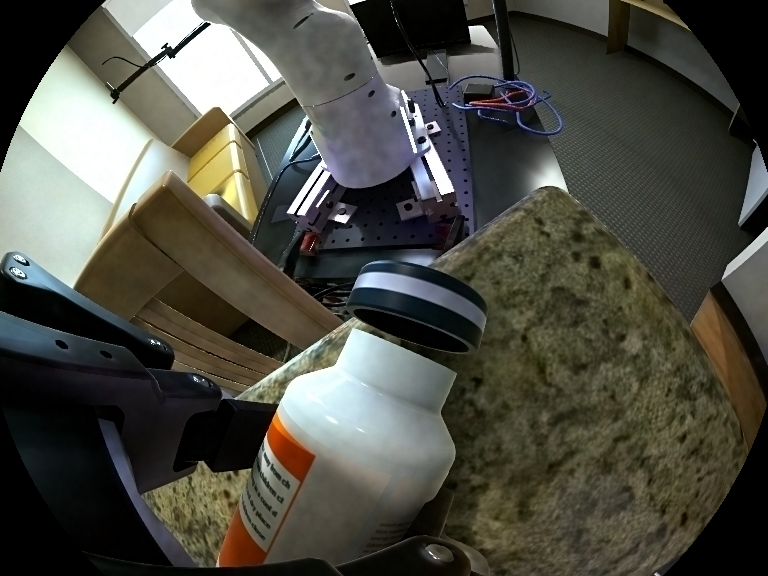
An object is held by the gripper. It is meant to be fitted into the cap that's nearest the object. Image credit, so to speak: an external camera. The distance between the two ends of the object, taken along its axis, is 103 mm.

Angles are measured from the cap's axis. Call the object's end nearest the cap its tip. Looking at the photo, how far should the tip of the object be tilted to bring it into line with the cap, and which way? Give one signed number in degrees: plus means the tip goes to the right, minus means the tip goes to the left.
-5°

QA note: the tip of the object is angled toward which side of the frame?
Right

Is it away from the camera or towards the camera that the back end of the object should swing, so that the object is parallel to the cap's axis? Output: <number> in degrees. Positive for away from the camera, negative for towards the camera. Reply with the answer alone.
-2
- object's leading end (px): (404, 352)
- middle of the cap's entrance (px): (410, 333)
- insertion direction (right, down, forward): [0.34, -0.90, 0.28]
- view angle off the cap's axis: 81°
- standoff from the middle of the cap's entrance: 6.0 mm
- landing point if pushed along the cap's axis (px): (411, 332)
